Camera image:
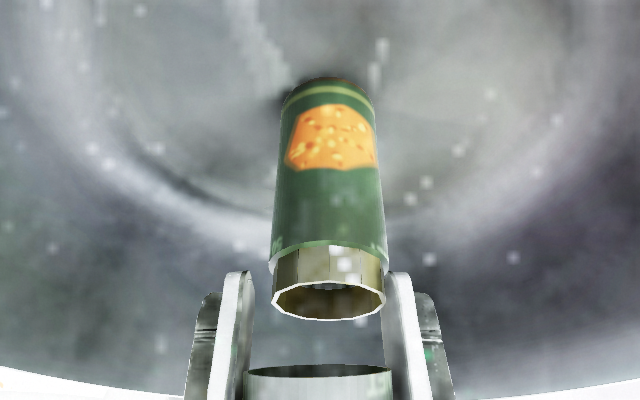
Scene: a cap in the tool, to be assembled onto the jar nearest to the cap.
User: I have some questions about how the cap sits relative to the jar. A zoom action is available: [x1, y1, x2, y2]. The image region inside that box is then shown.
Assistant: [210, 140, 470, 400]
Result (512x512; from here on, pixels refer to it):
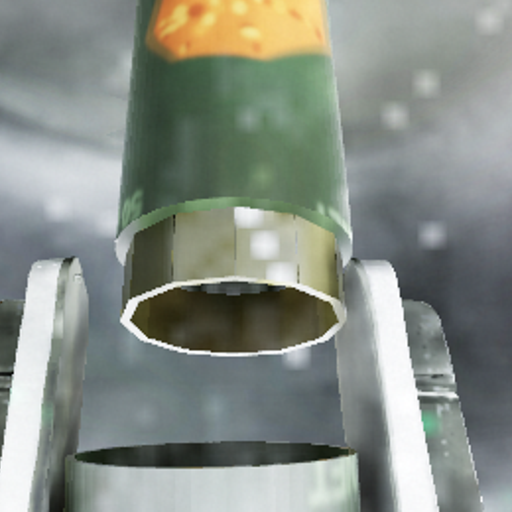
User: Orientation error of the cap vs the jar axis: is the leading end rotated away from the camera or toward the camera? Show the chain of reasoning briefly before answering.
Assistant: If it were straight, the cap would be seen about 79° from end-on
It's seen about 95° from end-on
Its back end leans 95 - 79 = 16° away from the camera, so its leading end points toward the camera
So: Toward
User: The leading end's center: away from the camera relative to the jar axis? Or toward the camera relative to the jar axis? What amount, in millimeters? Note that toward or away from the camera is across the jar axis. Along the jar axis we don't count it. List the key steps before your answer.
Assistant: Leading end at [211, 452], jar at [234, 322]
Gap along the axis ≈ 20.7 mm
Pushed straight on, it lands at [214, 308]
Its miss has a component of 13.9 px toward the camera
Scale that way ≈ 2.25 px/mm
Offset = 13.9 / 2.25 = 6.2 mm
So: Toward, 6.2 mm
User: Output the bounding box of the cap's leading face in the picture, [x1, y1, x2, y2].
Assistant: [66, 441, 356, 468]
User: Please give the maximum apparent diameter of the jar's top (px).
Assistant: 225 px
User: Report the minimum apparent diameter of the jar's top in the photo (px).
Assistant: 78 px
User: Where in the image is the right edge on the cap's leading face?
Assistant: [356, 449]
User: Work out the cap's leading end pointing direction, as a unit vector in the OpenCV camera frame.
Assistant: [-0.02, -0.95, 0.32]
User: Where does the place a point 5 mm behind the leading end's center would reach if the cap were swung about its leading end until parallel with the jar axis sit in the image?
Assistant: [210, 492]
